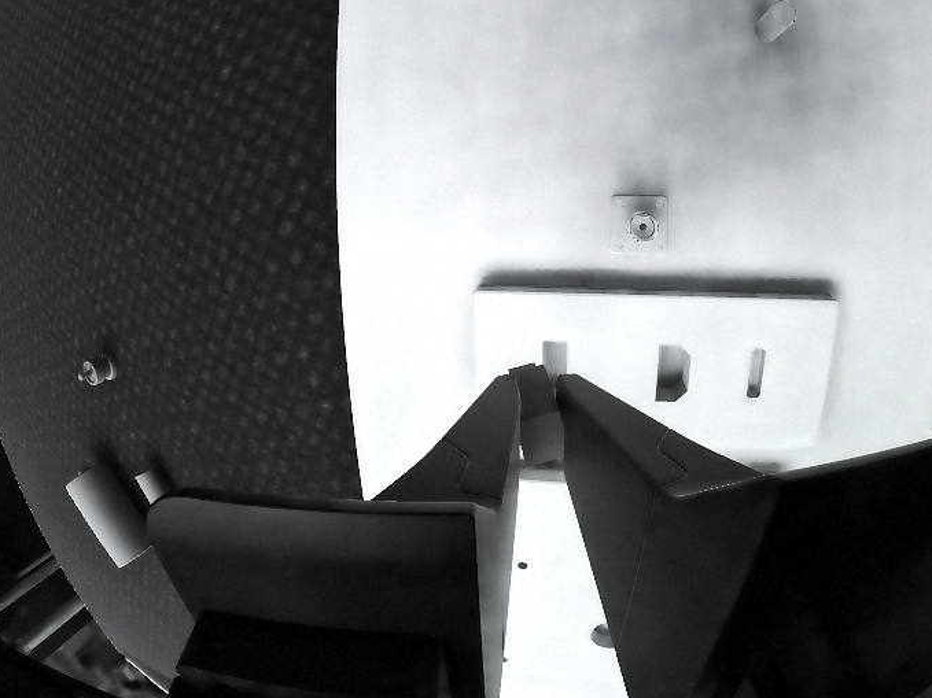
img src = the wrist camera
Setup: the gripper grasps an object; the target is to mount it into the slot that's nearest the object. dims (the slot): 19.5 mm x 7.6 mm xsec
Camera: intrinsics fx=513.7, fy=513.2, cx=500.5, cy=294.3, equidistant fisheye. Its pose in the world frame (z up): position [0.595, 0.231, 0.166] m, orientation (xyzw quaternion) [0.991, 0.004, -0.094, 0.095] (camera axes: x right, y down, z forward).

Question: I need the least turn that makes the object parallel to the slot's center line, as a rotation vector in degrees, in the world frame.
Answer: [6, -13, 0]

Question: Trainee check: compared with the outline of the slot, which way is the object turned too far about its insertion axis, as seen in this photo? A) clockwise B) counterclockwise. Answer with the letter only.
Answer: B

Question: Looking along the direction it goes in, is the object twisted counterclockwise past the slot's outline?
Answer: Yes.

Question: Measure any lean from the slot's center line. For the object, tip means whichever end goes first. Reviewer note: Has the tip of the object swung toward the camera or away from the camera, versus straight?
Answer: The tip has swung 9° away from the camera.

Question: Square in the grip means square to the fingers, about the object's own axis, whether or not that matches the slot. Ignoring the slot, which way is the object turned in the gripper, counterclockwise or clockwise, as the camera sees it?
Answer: It's turned counterclockwise in the gripper.

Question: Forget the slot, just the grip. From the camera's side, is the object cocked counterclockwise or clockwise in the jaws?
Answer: counterclockwise

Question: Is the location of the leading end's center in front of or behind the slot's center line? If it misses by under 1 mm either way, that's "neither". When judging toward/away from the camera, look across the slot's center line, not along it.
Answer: in front

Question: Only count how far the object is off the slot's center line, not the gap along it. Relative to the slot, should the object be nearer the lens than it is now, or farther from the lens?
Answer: Farther

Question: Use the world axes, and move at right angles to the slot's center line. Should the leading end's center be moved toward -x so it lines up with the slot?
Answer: no

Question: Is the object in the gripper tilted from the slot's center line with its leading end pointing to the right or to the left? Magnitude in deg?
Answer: 11° left

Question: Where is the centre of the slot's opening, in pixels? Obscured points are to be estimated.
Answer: (554, 371)

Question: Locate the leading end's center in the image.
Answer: (530, 401)

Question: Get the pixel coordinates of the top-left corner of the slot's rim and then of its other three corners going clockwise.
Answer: (542, 340), (567, 341), (565, 400), (542, 399)

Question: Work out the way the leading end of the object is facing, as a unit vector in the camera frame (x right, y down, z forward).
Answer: [-0.04, -0.09, 1.00]

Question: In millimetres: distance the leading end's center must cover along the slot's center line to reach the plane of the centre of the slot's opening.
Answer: 36 mm

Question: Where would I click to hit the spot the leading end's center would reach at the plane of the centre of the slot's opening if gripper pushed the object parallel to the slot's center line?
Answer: (546, 356)
